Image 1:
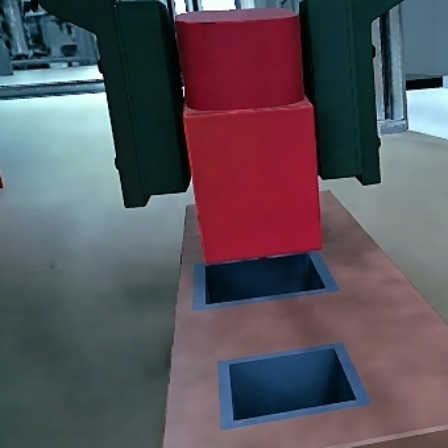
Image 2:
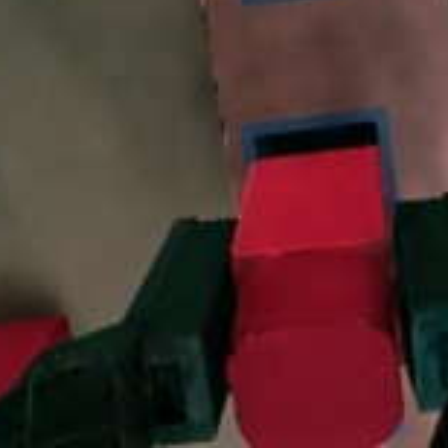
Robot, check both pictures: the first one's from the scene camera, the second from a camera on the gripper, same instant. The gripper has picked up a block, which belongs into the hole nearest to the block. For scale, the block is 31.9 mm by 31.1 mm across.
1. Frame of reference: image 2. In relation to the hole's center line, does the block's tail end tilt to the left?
no

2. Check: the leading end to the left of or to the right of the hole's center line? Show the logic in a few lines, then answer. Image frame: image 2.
Leading end at [324, 209], hole at [323, 187]
Gap along the axis ≈ 13.1 mm
Pushed straight in, it lands at [325, 188]
Its miss has a component of 3.1 px to the right
Scale that way ≈ 3.75 px/mm
Offset = 3.1 / 3.75 = 0.8 mm
Answer: right

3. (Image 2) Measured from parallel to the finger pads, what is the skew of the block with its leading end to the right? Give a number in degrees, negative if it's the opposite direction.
0

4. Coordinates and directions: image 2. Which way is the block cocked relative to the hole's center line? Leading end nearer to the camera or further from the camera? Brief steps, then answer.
If it were straight, the block would be seen about 24° from end-on
It's seen about 32° from end-on
Its tail end leans 32 - 24 = 8° further from the camera, so its leading end points nearer to the camera
Answer: nearer

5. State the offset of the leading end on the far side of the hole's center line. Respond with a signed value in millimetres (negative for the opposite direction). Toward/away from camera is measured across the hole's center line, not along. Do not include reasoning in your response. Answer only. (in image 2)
+0.3

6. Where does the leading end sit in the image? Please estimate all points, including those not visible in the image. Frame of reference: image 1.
[259, 233]

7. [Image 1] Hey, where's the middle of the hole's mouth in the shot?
[261, 276]

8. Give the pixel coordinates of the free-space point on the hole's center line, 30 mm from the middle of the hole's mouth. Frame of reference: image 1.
[250, 174]

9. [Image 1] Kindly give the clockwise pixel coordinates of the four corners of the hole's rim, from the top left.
[205, 266], [308, 253], [326, 288], [205, 304]

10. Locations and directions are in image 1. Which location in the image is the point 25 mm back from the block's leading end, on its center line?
[250, 147]

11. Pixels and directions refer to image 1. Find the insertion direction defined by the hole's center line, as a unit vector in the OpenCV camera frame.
[0.05, 0.94, 0.33]

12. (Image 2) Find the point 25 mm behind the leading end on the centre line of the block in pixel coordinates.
[321, 272]

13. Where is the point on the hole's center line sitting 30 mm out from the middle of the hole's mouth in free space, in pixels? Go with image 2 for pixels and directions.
[317, 239]

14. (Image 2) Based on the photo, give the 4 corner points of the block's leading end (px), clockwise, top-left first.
[251, 159], [379, 144], [392, 255], [271, 270]

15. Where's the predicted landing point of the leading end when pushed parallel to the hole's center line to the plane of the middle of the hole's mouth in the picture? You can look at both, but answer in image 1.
[264, 276]

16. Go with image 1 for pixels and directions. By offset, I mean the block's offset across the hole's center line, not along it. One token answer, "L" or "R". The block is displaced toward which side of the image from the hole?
R
